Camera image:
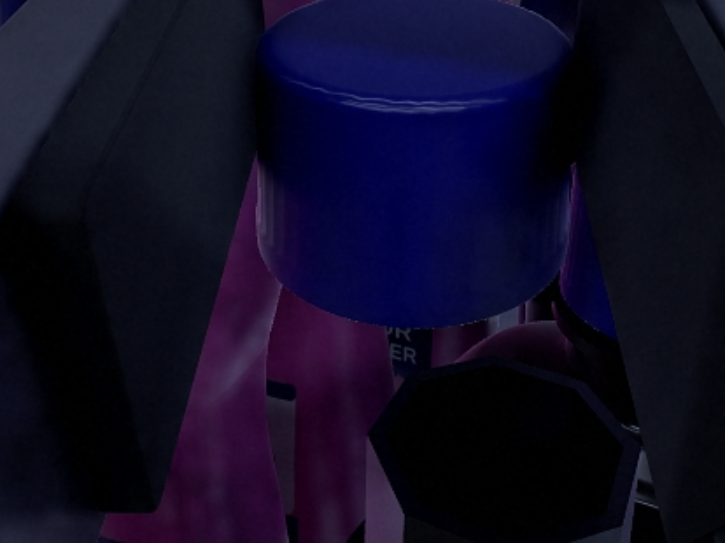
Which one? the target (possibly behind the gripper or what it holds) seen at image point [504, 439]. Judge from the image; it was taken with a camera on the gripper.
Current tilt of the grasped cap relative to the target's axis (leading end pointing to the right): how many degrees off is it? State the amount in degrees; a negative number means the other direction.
0
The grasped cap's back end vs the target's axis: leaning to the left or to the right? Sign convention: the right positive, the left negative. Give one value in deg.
0
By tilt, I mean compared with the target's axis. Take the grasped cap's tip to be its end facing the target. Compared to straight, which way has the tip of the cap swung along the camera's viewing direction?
Away from the camera
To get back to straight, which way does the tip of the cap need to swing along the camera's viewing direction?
Toward the camera
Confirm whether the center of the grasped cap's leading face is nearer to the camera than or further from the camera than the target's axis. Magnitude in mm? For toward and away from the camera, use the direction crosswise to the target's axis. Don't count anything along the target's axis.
10.1 mm further
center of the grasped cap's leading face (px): [412, 226]
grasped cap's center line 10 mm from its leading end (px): [413, 130]
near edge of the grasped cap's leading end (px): [397, 330]
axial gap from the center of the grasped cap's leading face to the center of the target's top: 14.1 mm
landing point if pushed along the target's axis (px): [407, 356]
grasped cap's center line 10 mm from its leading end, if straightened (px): [415, 125]
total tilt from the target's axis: 6°
